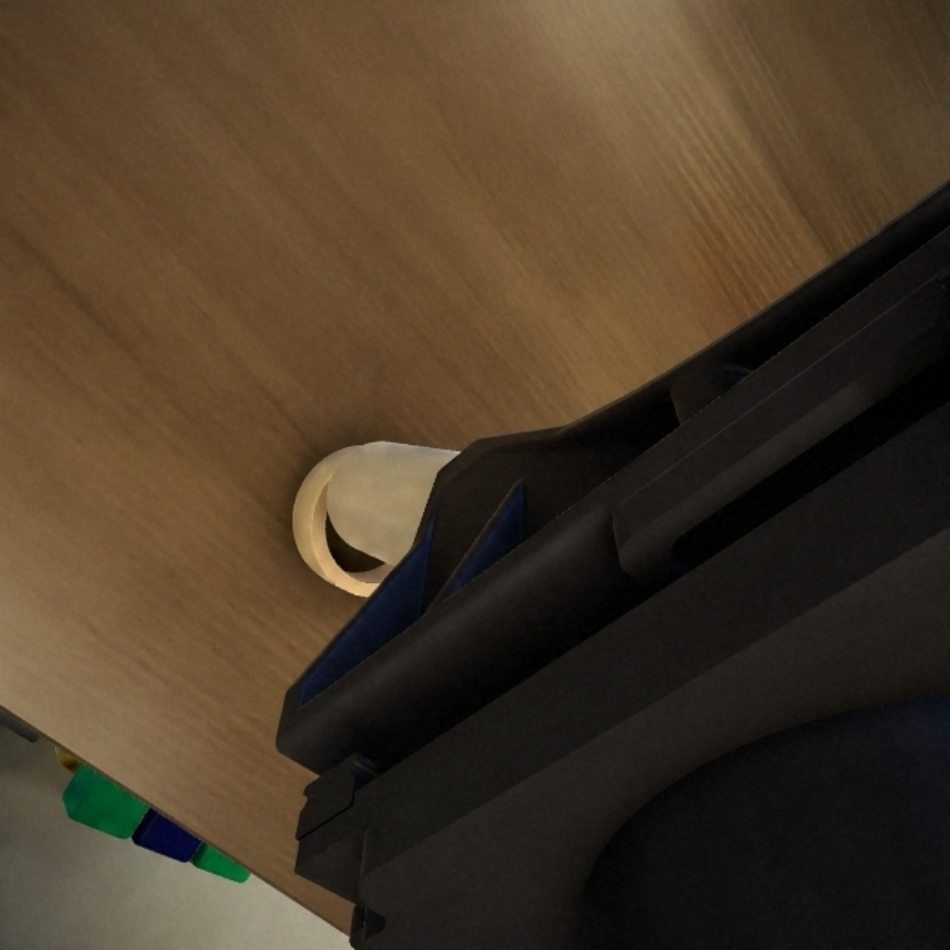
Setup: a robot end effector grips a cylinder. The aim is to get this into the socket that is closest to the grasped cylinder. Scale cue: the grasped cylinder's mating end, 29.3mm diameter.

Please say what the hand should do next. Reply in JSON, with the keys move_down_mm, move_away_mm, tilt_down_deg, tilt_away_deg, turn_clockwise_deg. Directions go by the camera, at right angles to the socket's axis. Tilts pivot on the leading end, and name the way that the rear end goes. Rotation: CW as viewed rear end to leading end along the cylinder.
{"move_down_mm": 6.4, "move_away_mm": 6.8, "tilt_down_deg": 0, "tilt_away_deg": 5, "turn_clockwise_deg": 0}
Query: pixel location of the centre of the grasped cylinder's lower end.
(380, 497)
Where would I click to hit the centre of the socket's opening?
(382, 524)
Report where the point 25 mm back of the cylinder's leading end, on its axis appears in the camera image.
(417, 509)
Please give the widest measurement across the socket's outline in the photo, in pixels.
120 px
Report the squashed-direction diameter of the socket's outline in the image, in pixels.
107 px
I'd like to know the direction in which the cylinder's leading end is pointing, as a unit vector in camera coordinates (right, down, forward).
[-0.44, -0.09, 0.89]
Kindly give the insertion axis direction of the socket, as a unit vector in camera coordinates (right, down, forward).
[-0.51, -0.12, 0.85]
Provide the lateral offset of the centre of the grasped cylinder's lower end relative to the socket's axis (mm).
9.3 mm
